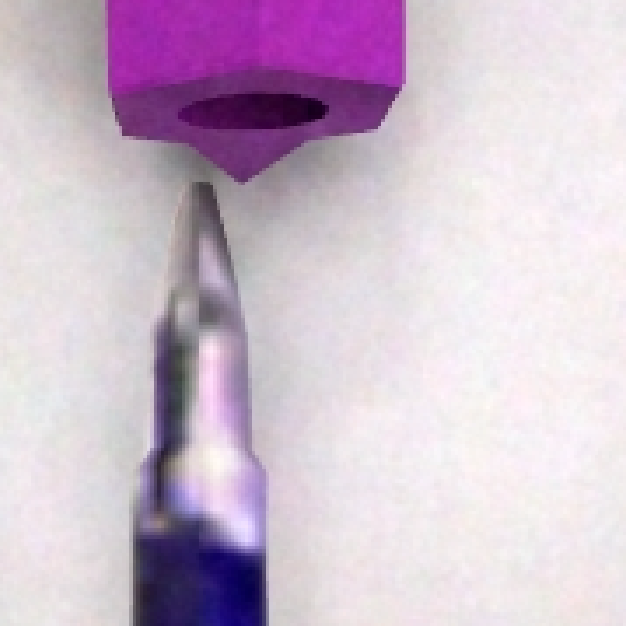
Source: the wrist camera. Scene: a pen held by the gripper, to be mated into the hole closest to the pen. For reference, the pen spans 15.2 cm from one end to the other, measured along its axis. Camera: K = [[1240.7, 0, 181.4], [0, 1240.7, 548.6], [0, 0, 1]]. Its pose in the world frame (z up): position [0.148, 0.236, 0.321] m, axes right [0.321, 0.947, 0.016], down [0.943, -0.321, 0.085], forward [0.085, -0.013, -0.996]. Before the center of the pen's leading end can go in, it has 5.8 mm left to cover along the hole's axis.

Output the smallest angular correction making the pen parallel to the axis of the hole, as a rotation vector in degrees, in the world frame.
[3, 9, 1]
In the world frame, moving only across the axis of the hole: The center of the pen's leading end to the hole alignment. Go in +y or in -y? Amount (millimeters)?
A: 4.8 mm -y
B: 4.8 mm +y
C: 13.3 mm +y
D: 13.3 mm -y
B
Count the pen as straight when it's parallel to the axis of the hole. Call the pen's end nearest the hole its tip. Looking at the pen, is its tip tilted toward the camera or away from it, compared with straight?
away
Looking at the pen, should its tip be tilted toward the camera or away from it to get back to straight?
toward
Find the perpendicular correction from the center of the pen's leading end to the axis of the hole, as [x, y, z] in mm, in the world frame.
[1.5, 4.8, 2.0]
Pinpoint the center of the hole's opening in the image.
(253, 113)
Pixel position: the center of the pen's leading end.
(197, 186)
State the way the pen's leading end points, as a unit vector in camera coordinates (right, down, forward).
[-0.01, -1.00, 0.08]
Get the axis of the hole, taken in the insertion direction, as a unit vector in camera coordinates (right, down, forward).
[-0.02, -1.00, -0.09]
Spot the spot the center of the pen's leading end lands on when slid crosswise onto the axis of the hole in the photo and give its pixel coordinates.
(254, 181)
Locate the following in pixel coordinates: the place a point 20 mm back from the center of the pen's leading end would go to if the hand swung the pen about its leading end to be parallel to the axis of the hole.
(202, 409)
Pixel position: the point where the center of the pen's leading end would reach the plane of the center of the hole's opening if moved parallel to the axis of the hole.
(196, 120)
